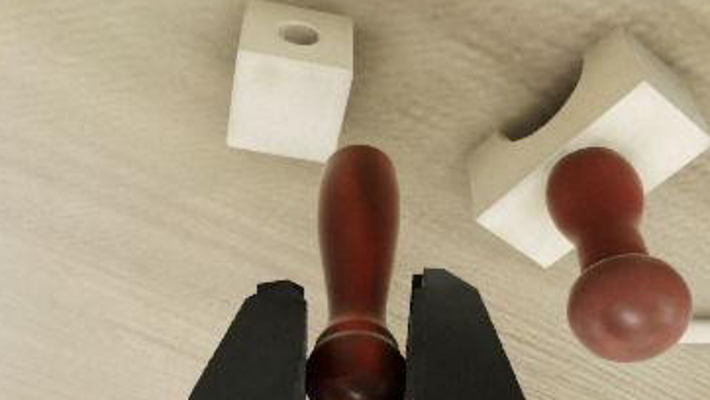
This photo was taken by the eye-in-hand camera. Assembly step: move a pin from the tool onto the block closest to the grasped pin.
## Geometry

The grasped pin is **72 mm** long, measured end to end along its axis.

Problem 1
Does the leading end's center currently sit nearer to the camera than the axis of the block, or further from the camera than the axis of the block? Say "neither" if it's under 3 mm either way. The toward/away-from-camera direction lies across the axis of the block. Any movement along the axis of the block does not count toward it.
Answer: neither

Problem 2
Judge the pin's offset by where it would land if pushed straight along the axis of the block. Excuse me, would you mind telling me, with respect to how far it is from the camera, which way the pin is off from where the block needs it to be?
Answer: Too far from the camera

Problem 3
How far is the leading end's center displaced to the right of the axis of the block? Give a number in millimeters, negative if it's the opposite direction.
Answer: 18.9

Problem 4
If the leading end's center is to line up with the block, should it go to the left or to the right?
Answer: left

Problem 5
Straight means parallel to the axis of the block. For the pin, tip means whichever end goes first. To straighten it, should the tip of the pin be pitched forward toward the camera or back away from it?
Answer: The tip should be pitched forward toward the camera.

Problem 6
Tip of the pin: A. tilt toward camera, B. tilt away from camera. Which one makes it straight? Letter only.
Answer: A
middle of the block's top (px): [287, 112]
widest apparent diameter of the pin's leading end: 75 px
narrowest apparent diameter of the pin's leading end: 61 px
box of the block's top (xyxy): [225, 51, 353, 166]
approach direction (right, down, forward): [0.00, -0.65, 0.76]
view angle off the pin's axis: 35°
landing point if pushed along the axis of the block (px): [360, 126]
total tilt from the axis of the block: 3°
